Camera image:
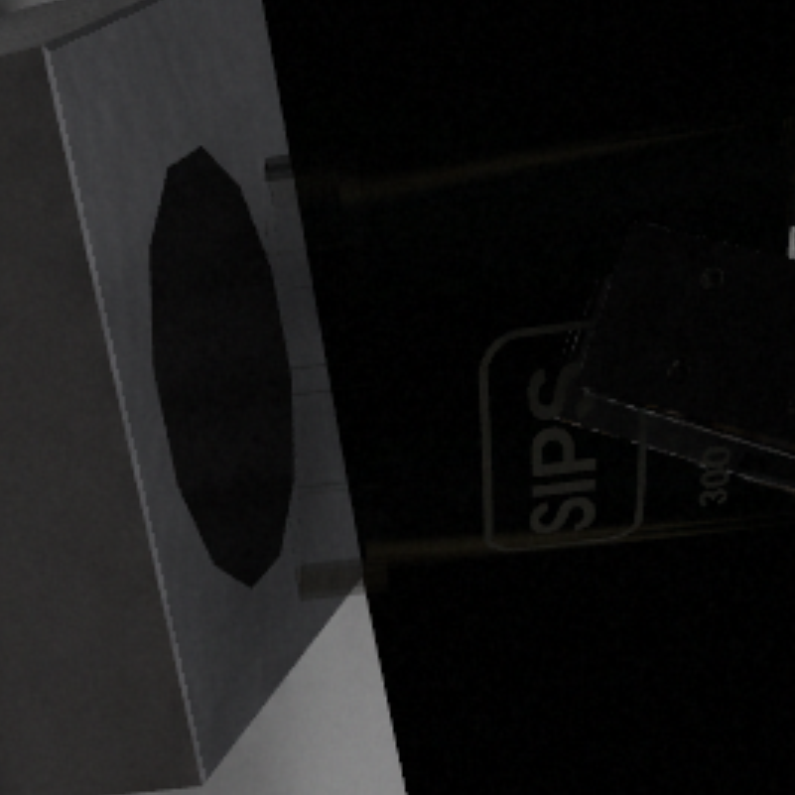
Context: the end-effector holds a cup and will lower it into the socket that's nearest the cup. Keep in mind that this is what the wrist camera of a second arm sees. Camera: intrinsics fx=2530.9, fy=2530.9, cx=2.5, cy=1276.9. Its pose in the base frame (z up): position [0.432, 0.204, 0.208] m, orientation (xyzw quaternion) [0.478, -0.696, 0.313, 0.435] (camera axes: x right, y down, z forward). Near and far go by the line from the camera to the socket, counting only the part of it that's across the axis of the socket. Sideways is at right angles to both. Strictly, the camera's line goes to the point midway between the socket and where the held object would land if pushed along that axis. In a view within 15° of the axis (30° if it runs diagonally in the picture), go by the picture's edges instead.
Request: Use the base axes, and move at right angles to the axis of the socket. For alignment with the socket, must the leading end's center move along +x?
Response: yes
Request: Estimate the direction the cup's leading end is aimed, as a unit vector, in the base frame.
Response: [0.04, 0.27, -0.96]
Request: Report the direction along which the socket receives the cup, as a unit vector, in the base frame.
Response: [0.00, 0.00, -1.00]
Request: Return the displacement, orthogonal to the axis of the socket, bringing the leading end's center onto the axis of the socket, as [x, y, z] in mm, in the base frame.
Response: [3.8, -1.6, 0.0]
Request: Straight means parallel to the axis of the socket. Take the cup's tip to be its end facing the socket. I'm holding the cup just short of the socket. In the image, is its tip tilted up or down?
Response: Up
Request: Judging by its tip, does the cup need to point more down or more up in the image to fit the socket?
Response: down
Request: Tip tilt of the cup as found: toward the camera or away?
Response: As found, the tip is tilted 16° toward the camera.
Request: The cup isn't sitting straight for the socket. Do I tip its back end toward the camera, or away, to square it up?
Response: Toward
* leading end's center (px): [283, 384]
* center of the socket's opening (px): [227, 372]
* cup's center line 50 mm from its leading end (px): [562, 348]
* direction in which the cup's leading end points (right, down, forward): [-0.98, 0.07, 0.16]
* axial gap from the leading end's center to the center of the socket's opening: 10.8 mm
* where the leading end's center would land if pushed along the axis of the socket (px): [227, 394]
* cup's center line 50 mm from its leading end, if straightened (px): [556, 335]
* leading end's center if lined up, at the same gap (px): [282, 362]
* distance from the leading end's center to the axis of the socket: 4.1 mm
